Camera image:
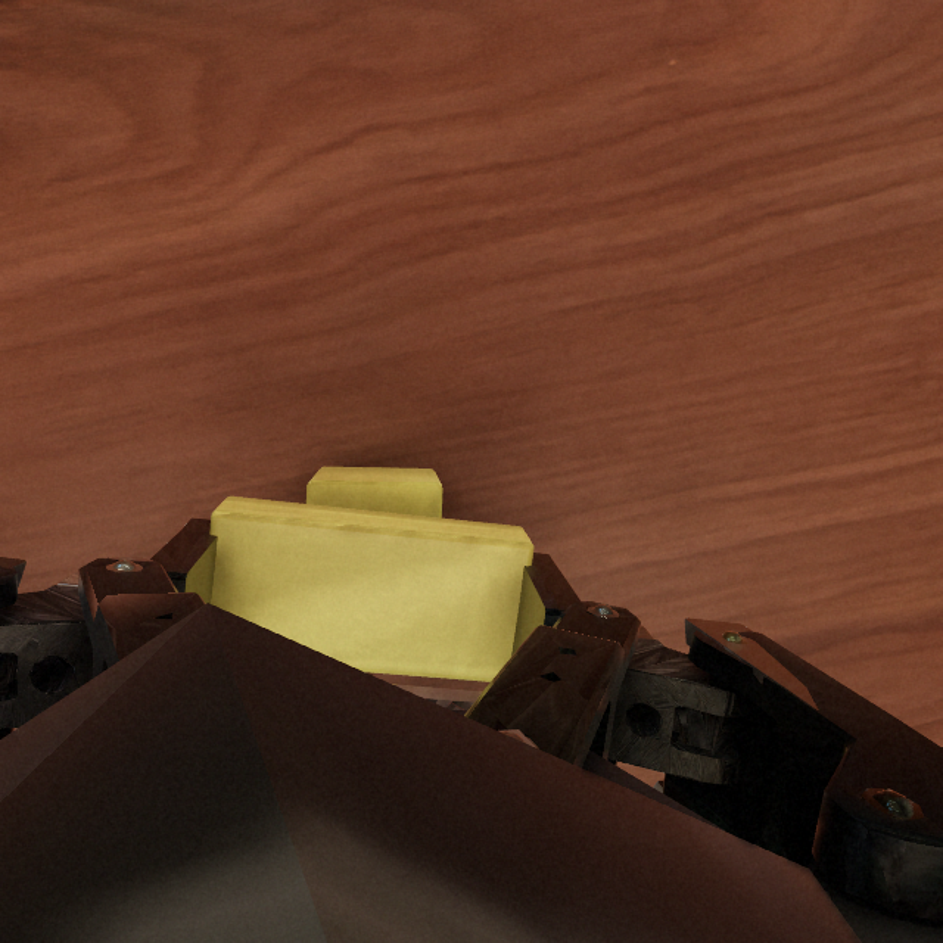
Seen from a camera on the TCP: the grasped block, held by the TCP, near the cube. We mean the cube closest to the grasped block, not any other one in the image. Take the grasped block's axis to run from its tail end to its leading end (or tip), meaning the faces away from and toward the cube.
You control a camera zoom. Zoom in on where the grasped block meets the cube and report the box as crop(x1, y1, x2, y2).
crop(30, 330, 510, 810)
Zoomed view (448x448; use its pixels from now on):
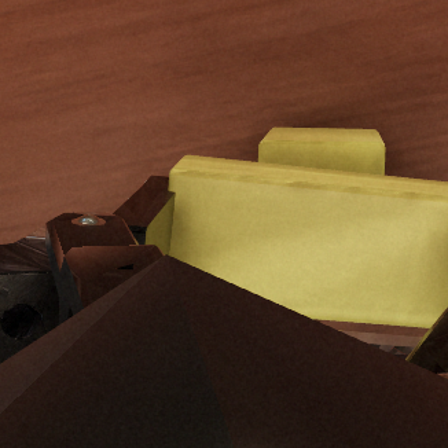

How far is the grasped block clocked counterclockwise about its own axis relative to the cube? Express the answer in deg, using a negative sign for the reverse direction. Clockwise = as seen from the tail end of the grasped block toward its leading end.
-5.3

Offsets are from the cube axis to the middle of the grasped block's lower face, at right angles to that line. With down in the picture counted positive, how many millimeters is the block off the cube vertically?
5.0 mm

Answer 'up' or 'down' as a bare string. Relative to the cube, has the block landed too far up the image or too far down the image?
down

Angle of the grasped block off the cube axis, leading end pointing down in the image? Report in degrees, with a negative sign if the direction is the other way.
-3.9

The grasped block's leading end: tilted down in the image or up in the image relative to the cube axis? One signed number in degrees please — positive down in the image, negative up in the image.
-3.9

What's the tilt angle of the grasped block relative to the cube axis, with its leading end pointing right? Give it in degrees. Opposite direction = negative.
0.1
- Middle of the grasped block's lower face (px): [317, 231]
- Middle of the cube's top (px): [319, 203]
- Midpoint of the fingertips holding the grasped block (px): [317, 232]
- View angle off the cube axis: 11.4°

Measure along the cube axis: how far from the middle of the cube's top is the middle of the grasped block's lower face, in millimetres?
Can't tell exactly from nearly end-on: about 0 to 15 mm. A look from the side would settle it.
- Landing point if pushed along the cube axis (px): [318, 225]
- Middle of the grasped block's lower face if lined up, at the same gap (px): [319, 209]
